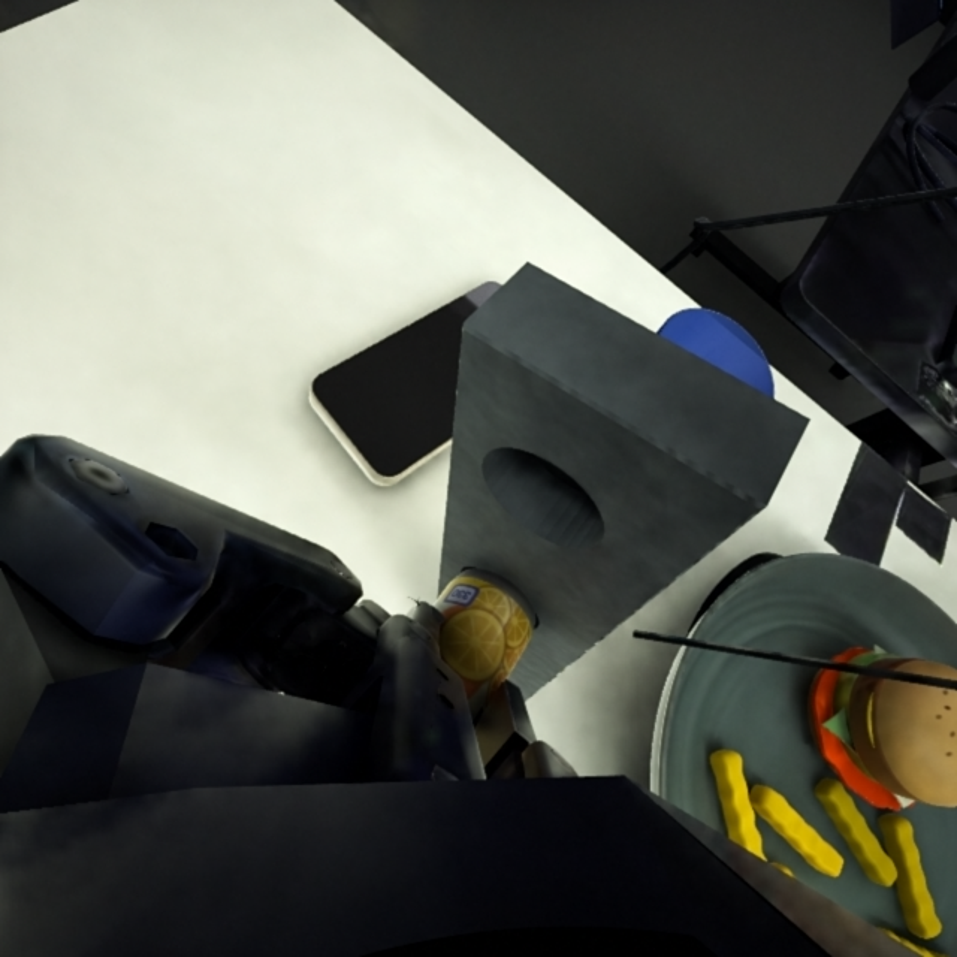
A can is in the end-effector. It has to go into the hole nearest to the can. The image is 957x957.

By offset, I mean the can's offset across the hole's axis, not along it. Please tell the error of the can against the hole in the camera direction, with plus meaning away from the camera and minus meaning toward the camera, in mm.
-6.5 mm
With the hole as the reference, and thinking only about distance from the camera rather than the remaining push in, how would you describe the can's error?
Closer to the camera than the target
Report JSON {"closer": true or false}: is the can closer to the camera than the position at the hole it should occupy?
{"closer": true}
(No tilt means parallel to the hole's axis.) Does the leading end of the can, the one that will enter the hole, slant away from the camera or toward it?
away
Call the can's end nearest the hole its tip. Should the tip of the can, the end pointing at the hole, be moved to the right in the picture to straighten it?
Yes
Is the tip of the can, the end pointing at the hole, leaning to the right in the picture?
No
